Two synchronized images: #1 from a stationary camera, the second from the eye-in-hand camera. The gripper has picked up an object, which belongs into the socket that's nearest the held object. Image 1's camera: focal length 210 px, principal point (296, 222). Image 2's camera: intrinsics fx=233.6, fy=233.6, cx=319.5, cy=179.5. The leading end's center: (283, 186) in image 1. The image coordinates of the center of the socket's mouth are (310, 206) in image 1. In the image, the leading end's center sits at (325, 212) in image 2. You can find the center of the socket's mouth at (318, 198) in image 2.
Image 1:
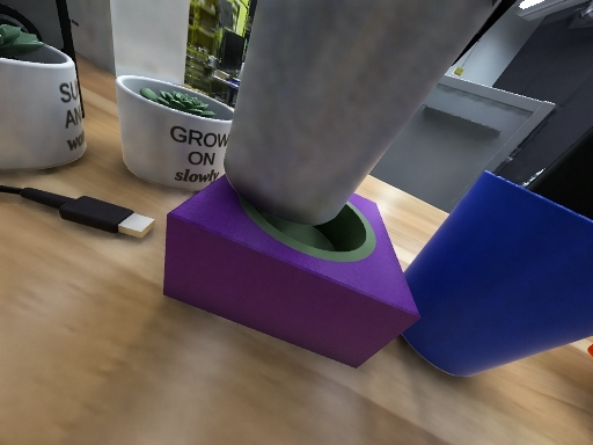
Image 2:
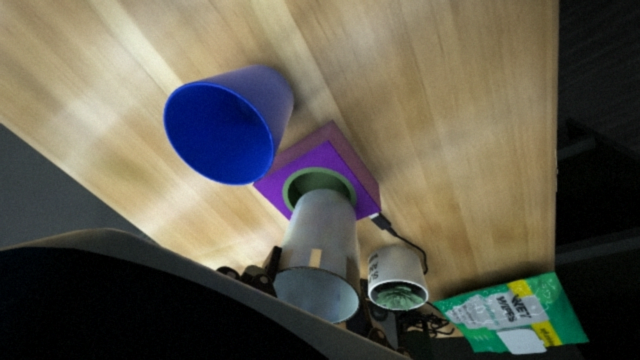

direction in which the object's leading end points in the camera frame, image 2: [0.12, -0.52, 0.85]
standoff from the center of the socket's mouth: 3.3 mm
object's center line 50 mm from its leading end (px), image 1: (330, 87)
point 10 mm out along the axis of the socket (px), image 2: (317, 204)
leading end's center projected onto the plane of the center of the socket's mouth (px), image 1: (281, 191)
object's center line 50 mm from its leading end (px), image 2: (319, 247)
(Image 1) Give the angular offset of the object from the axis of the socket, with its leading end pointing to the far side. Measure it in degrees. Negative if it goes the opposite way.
3
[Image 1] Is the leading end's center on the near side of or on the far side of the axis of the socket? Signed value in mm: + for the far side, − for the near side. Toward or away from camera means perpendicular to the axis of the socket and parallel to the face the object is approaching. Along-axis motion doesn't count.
3.4
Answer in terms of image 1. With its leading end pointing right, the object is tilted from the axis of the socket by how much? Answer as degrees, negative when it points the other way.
-4
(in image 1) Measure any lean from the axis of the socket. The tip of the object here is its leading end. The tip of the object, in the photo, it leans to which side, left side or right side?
left
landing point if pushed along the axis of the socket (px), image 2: (325, 210)
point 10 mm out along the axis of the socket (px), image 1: (318, 191)
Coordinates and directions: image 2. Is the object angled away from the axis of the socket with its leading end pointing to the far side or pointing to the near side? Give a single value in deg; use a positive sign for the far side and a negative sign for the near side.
5
